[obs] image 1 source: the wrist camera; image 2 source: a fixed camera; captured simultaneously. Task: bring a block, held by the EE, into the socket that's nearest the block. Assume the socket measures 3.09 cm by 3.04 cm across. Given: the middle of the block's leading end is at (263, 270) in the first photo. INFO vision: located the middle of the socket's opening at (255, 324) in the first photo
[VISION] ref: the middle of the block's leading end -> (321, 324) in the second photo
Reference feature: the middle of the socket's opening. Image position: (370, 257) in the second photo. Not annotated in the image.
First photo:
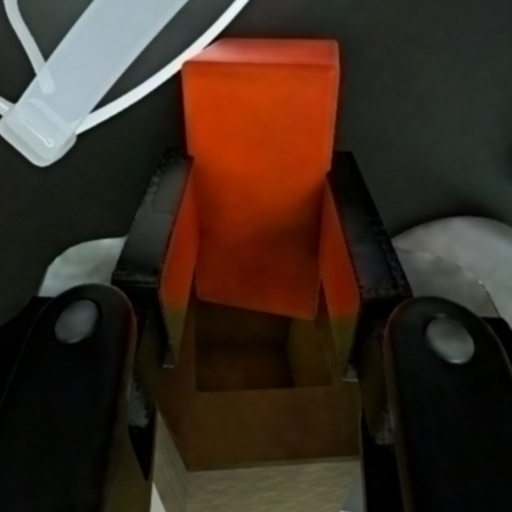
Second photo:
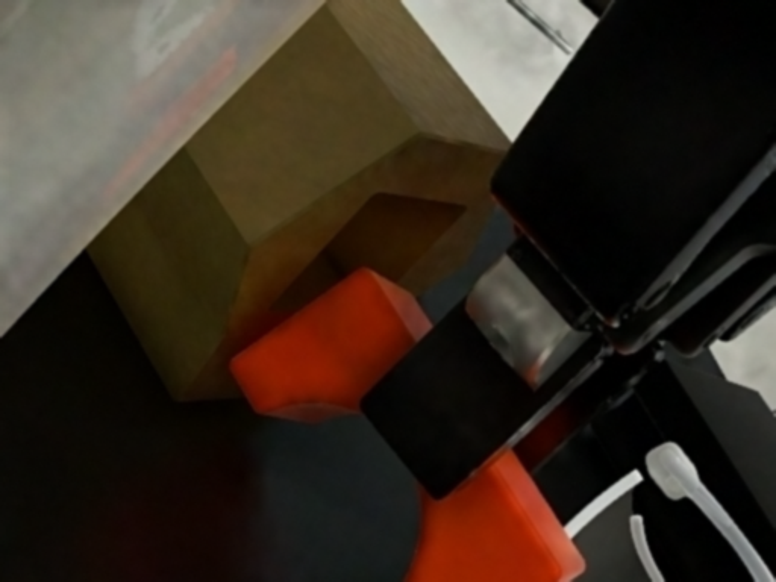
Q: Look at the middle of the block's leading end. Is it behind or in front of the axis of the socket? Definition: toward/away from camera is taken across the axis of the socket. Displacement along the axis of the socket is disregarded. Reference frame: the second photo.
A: Behind
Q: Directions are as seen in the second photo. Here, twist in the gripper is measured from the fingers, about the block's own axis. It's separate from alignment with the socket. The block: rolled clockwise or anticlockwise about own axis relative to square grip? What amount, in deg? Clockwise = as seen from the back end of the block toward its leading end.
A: 10° clockwise
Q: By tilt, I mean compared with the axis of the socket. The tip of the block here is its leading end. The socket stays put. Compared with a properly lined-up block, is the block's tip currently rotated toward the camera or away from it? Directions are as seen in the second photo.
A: The tip is rotated 6° toward the camera.
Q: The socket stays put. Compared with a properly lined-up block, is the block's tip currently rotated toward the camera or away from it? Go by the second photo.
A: The tip is rotated 6° toward the camera.
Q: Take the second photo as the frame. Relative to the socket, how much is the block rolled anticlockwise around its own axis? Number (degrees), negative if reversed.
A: -19
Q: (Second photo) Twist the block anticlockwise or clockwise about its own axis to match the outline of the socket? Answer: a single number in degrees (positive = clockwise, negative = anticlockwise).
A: -19
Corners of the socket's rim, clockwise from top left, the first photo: (194, 277), (299, 275), (334, 385), (195, 392)
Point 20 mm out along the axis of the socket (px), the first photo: (264, 266)
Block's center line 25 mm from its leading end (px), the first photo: (265, 193)
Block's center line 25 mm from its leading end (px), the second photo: (392, 439)
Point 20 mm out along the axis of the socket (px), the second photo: (429, 342)
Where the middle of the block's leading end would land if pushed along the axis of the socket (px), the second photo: (310, 306)
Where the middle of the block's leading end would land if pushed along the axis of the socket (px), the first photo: (262, 280)
